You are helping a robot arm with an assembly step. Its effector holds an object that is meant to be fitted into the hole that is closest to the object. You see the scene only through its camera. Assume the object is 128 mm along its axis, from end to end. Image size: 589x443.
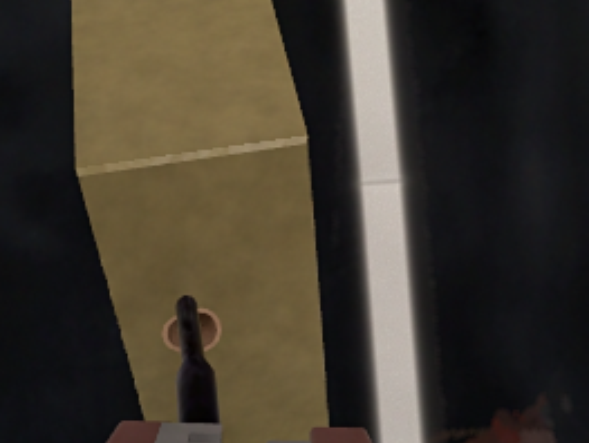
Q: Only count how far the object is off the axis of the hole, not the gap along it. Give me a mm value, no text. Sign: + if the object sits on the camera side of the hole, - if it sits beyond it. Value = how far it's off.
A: 6.1

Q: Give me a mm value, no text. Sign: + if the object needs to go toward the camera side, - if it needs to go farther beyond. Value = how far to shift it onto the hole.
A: -6.1

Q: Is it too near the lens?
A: Yes
